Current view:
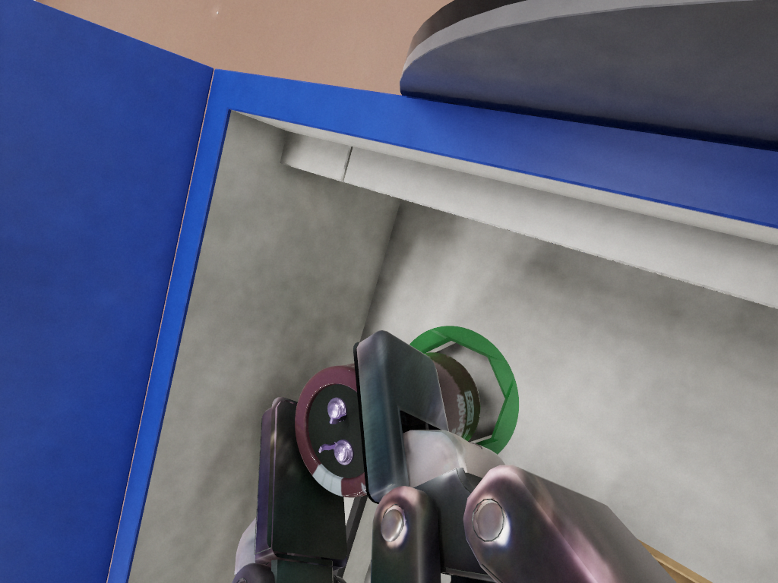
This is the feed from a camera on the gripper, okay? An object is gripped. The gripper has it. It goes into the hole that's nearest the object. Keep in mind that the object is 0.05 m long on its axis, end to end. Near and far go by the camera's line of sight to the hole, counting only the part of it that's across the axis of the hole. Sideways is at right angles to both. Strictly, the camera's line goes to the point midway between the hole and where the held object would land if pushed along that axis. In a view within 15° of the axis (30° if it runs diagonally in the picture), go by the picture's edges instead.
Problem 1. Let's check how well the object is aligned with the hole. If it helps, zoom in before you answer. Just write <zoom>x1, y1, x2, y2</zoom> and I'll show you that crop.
<zoom>280, 220, 580, 520</zoom>
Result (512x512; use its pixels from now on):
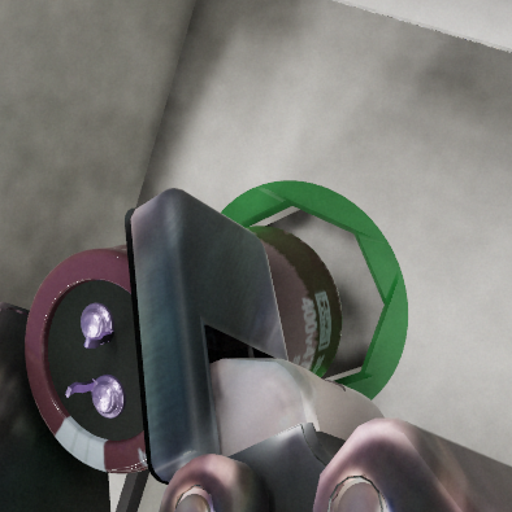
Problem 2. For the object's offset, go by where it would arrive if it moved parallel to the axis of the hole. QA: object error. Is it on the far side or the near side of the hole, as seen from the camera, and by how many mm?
Far side, 2.6 mm
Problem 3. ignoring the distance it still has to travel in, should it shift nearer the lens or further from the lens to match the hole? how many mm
nearer the lens, 2.6 mm
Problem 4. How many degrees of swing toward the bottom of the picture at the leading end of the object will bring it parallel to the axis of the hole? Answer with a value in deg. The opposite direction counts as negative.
-0.9
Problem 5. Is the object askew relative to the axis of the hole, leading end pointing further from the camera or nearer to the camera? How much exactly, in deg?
nearer, 0.1°
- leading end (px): [268, 309]
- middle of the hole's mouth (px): [292, 299]
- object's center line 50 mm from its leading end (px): [79, 366]
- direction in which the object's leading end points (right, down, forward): [0.58, 0.03, 0.81]
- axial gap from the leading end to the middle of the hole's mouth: 0.0049 m
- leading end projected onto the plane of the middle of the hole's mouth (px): [281, 304]
